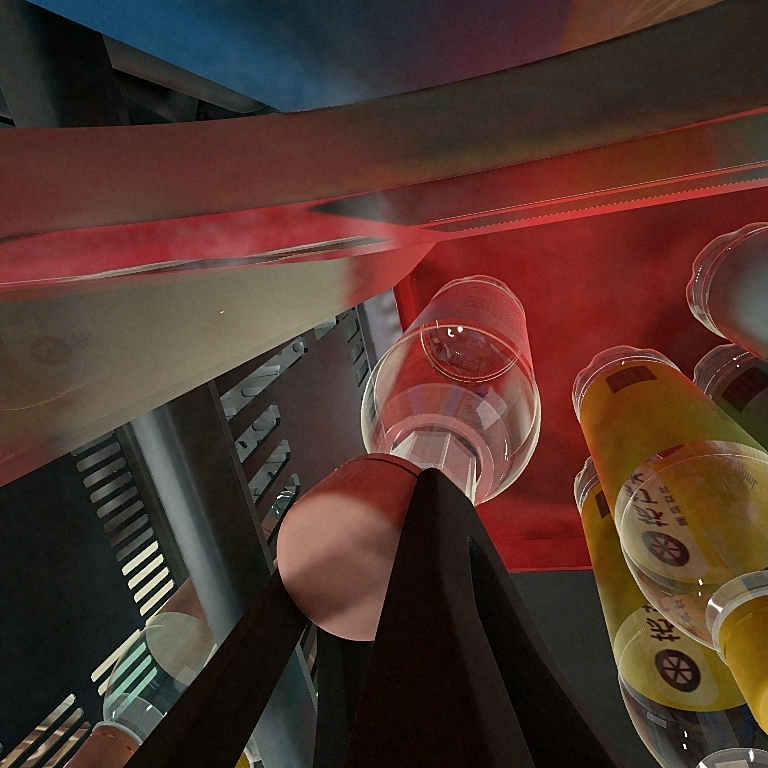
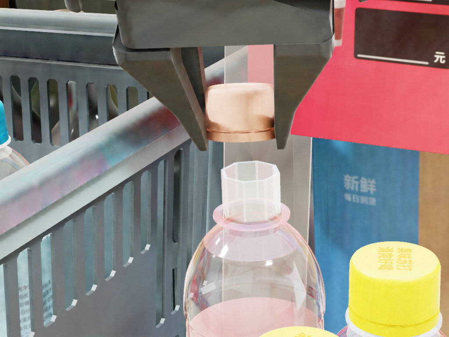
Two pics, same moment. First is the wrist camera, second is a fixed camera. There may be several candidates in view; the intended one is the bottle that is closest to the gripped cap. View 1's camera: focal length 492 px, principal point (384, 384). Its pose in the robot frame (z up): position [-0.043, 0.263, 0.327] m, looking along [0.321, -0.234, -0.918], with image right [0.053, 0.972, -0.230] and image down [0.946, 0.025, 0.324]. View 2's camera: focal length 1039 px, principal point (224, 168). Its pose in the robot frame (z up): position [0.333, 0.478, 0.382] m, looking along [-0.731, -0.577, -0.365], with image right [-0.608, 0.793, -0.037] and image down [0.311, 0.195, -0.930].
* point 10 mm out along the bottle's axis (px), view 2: (249, 148)
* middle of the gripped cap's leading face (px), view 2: (242, 136)
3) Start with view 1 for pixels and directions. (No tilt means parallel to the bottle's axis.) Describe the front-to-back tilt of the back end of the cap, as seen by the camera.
Leaning toward the camera
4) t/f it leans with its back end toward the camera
true
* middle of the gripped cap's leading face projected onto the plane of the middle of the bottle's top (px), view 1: (396, 489)
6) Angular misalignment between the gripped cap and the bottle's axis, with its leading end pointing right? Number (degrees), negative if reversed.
9
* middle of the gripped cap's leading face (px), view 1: (384, 520)
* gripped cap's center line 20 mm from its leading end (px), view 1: (344, 568)
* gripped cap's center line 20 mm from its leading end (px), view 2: (241, 87)
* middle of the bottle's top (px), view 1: (423, 505)
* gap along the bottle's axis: 13 mm
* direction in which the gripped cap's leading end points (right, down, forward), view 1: [0.34, -0.17, 0.92]
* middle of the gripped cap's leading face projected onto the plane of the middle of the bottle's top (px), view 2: (243, 165)
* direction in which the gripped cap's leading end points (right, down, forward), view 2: [0.03, 0.98, 0.18]
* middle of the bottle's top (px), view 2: (250, 171)
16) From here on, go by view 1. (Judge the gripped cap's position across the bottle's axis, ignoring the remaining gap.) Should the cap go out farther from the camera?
Yes
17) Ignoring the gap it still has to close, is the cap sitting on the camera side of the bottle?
Yes
